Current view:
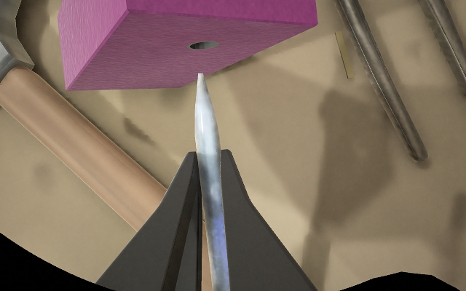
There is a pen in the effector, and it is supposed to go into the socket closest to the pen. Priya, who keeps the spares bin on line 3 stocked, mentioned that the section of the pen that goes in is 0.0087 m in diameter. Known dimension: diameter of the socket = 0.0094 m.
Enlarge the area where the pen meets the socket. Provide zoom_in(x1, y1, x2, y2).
zoom_in(100, 20, 260, 180)
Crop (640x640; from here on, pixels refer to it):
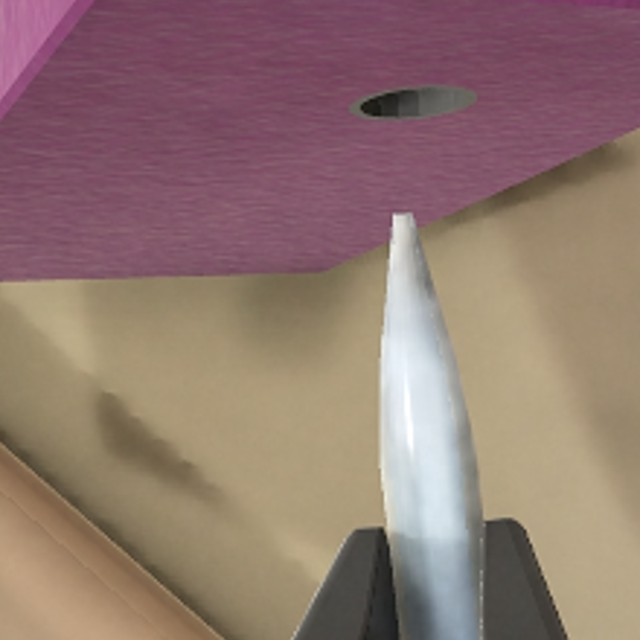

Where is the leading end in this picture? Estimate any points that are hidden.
[402, 213]

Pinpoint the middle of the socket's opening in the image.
[413, 103]

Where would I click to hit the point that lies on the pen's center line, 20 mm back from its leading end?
[426, 437]

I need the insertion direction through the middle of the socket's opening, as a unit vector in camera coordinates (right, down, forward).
[-0.11, -0.99, -0.01]

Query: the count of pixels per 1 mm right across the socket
11.4

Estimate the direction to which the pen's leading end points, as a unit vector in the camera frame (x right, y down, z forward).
[-0.08, -0.96, -0.28]

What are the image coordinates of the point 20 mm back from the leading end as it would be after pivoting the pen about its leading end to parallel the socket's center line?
[428, 443]

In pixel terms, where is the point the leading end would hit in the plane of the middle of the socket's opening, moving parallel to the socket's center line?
[389, 99]

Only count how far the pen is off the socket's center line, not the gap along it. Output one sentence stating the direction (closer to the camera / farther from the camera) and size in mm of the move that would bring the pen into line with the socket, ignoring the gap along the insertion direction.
Move it 2.1 mm farther from the camera.

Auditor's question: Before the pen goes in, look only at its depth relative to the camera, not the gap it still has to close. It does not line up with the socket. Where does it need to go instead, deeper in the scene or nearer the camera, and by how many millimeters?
Deeper in the scene, 2.1 mm

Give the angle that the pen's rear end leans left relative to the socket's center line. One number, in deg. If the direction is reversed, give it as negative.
+1

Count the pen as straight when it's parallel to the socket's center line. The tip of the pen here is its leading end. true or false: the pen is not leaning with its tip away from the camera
true

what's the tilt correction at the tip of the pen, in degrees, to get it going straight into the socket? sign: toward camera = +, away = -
-16°
